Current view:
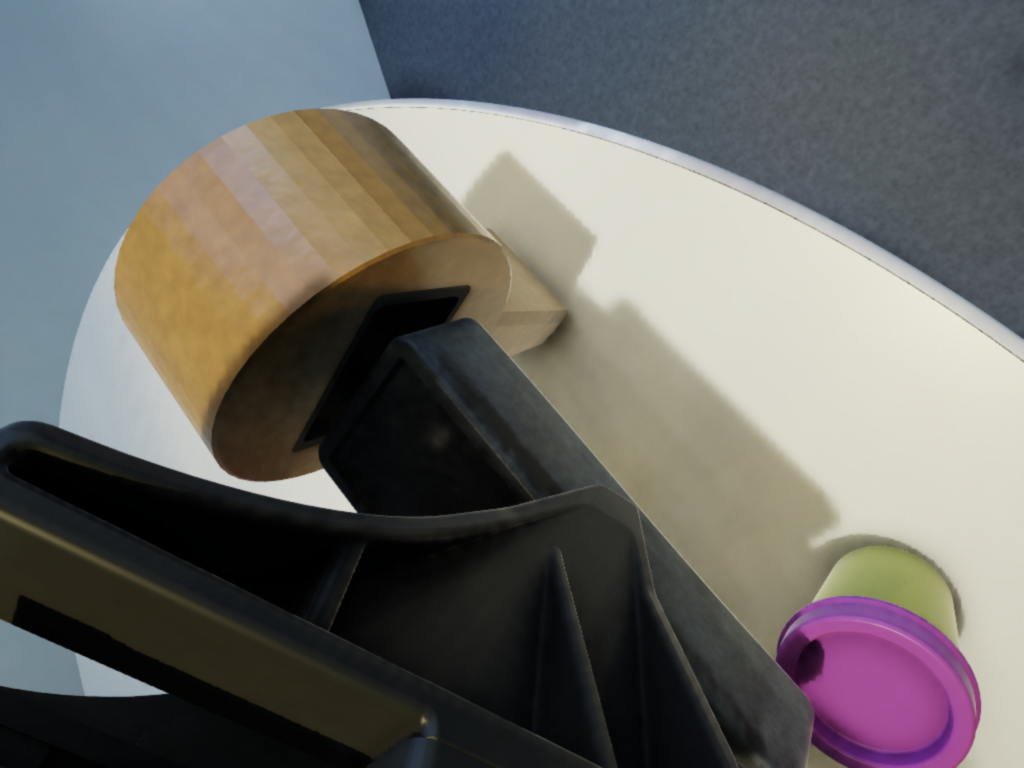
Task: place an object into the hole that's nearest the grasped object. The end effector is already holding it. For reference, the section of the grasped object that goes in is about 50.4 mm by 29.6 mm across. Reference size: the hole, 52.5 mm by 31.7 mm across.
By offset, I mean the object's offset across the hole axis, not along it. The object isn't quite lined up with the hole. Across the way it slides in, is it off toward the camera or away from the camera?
toward
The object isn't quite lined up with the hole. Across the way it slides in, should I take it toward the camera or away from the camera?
away
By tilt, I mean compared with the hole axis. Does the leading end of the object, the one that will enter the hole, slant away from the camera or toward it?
toward
